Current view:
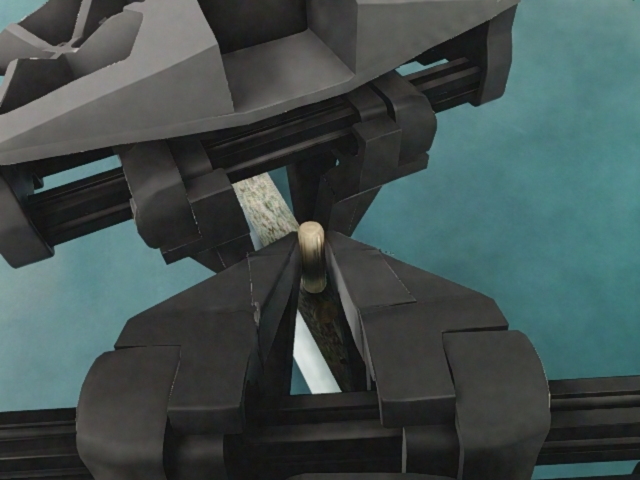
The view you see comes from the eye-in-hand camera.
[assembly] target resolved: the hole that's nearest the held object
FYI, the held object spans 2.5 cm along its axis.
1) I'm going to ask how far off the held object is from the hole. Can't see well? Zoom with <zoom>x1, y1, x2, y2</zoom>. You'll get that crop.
<zoom>210, 170, 380, 340</zoom>
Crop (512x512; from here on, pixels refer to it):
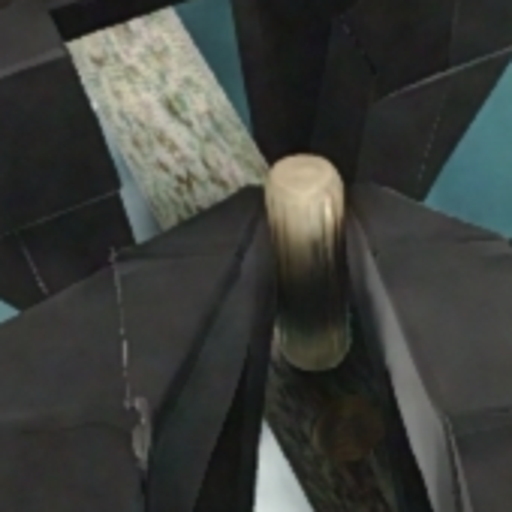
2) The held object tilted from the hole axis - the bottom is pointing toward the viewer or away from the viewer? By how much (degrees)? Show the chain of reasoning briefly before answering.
If it were straight, the held object would be seen about 35° from end-on
It's seen about 49° from end-on
Its top leans 49 - 35 = 14° away from the viewer, so its bottom points toward the viewer
Answer: 14° toward
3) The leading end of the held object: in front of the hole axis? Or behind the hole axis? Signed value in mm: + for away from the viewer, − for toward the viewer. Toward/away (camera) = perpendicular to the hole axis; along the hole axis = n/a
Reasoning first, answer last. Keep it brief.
Bottom at (315, 354), hole at (348, 427)
Gap along the axis ≈ 2.9 mm
Pushed straight in, it lands at (316, 369)
Its miss has a component of 60.2 px away from the viewer
Scale that way ≈ 7.66 px/mm
Offset = 60.2 / 7.66 = 7.9 mm
Answer: 7.9
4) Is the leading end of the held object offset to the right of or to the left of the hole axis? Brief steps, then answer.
Bottom at (315, 354), hole at (348, 427)
Gap along the axis ≈ 2.9 mm
Pushed straight in, it lands at (316, 369)
Its miss has a component of 28.7 px to the left
Scale that way ≈ 9.07 px/mm
Offset = 28.7 / 9.07 = 3.2 mm
Answer: left
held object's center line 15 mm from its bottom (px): (307, 246)
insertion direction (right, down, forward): [0.03, 0.64, 0.77]
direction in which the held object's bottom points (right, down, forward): [0.05, 0.81, 0.59]
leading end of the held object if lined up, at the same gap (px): (348, 413)
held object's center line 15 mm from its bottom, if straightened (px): (310, 271)
